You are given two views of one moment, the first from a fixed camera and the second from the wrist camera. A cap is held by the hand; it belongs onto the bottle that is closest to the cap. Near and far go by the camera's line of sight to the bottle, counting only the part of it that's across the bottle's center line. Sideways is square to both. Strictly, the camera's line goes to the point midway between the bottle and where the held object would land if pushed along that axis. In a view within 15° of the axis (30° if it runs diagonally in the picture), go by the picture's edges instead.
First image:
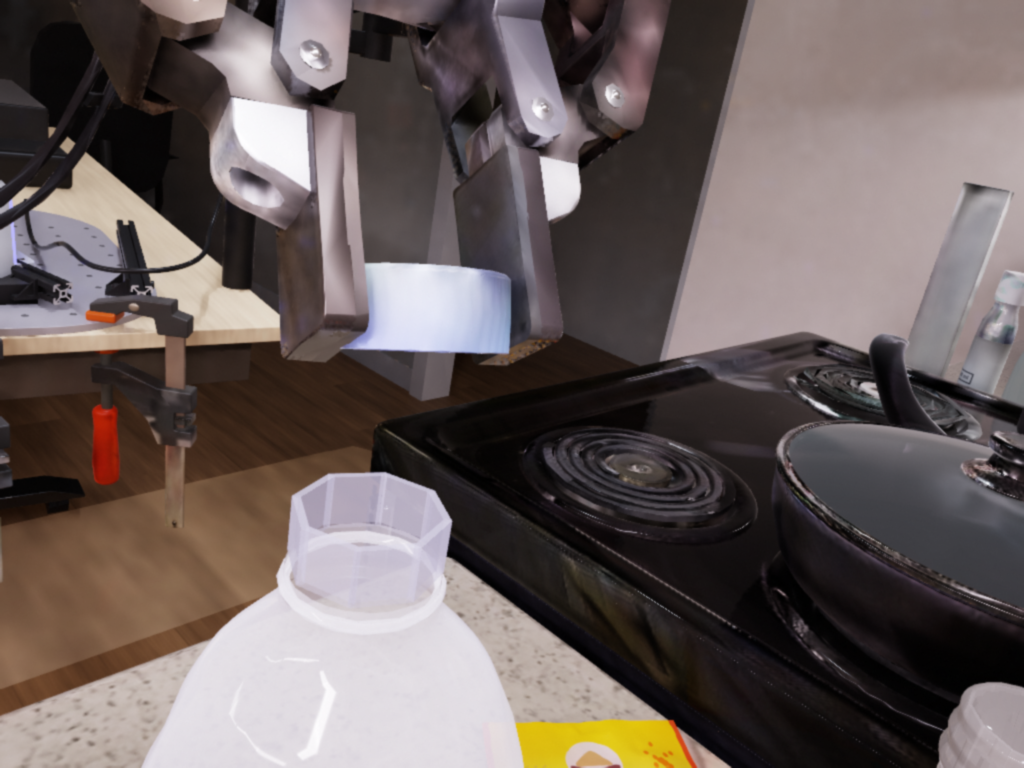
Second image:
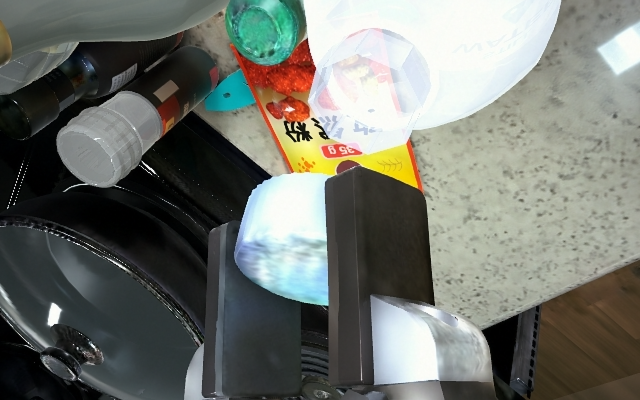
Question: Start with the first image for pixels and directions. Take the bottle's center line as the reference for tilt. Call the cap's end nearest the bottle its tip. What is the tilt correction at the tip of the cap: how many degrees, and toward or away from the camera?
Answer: 19° away from the camera

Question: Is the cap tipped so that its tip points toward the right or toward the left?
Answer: Its tip points toward the right.

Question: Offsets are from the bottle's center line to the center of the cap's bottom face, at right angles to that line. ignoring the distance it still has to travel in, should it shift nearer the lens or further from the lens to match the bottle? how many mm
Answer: nearer the lens, 13.9 mm

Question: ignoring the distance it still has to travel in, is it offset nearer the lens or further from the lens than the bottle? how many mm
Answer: further from the lens, 13.9 mm

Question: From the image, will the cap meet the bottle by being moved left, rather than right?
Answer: Yes

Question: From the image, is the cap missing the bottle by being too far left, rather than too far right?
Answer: No
